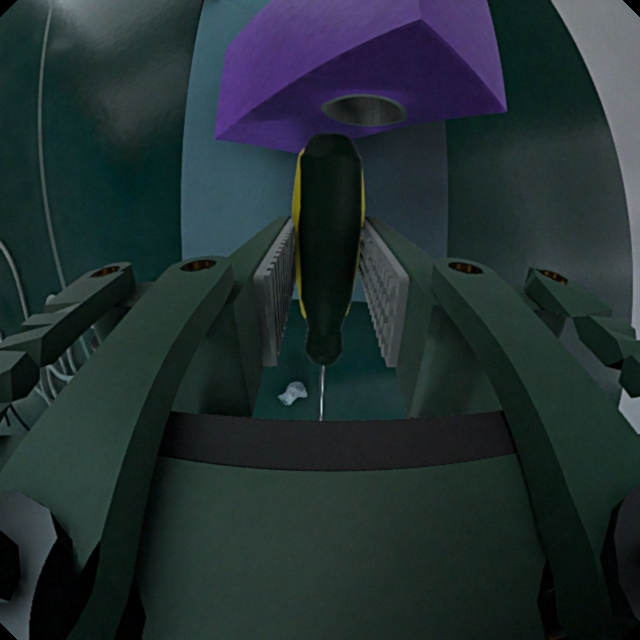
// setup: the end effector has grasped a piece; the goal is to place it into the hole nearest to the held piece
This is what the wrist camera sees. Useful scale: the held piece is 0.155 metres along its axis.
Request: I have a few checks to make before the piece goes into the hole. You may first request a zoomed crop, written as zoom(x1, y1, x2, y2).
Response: zoom(160, 0, 520, 360)
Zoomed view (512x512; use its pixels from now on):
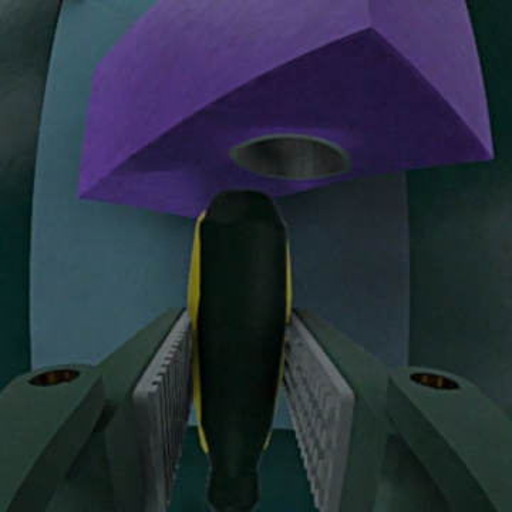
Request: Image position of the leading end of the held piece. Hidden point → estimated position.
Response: (243, 189)
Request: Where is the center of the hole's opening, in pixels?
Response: (291, 159)
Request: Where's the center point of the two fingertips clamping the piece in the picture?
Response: (238, 349)
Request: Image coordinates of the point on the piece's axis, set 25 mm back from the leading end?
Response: (240, 283)
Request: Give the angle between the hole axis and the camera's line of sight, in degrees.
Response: 65.4
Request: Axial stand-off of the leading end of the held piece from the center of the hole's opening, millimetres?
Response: 10.7 mm
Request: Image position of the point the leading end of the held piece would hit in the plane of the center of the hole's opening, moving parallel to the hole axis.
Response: (244, 153)
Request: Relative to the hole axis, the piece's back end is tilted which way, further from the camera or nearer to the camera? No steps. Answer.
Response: further
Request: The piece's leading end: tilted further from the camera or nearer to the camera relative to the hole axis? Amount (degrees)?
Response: 9.4° nearer
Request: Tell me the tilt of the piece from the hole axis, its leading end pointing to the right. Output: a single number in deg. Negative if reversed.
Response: +0.2
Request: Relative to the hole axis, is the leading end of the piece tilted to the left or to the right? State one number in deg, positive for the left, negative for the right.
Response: -0.2
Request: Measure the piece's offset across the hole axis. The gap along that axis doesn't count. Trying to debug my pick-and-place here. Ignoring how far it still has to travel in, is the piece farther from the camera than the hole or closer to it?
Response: Closer
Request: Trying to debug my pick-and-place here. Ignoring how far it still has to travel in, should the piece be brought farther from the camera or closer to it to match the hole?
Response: Farther
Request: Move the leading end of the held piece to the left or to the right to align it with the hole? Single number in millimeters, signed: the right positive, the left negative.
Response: +12.2
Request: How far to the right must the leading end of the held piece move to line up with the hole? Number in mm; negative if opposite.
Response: +12.2
